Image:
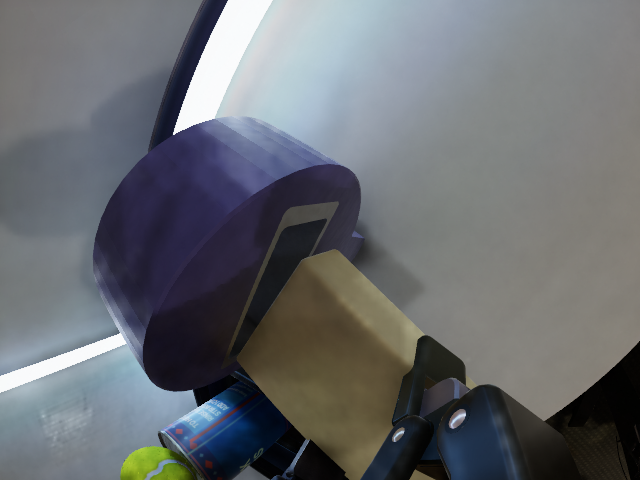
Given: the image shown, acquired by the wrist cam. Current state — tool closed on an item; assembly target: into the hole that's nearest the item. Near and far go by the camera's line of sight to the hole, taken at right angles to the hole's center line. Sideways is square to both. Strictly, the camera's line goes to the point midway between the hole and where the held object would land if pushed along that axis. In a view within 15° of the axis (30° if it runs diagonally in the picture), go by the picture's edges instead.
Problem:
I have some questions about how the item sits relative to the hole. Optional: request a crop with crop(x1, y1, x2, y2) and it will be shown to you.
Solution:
crop(140, 120, 500, 480)
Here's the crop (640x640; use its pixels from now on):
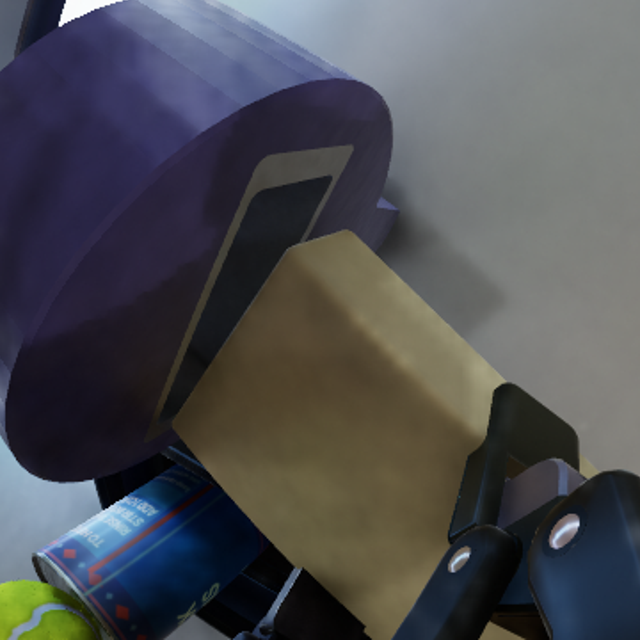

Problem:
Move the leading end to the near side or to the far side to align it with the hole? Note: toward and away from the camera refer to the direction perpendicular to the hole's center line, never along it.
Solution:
near side

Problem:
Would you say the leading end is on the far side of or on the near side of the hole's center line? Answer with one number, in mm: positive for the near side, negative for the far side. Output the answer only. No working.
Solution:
-5.3

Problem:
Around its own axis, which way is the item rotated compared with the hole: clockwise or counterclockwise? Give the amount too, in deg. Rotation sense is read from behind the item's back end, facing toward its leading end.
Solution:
clockwise, 1°

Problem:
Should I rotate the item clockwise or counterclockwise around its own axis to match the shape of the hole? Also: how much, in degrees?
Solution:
counterclockwise, 1°

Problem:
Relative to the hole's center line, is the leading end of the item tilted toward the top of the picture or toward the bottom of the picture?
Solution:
up

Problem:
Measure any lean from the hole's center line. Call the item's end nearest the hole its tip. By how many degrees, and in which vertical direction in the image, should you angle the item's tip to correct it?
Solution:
6° down

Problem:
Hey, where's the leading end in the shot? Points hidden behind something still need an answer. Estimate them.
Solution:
(248, 336)

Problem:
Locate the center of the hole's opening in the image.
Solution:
(235, 313)

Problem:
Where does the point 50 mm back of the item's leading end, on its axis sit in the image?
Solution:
(397, 495)

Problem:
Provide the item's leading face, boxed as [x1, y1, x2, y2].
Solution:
[167, 224, 349, 424]

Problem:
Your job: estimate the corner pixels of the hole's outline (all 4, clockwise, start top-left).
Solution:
(254, 191), (335, 173), (225, 383), (155, 426)

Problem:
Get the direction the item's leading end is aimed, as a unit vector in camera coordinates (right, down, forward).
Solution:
[-0.67, -0.66, 0.33]

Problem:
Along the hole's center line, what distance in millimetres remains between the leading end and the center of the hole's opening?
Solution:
4.3 mm

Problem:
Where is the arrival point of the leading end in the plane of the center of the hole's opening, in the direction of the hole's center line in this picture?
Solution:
(235, 324)
